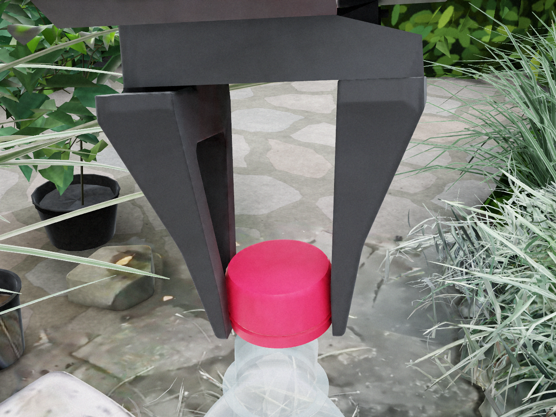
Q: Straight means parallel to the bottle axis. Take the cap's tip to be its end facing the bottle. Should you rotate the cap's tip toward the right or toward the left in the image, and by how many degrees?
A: Toward the left, 5°
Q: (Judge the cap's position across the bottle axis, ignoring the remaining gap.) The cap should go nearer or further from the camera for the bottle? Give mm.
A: Nearer, 7 mm.
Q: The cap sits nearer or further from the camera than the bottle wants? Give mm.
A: Further, 7 mm.
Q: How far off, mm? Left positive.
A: -1 mm
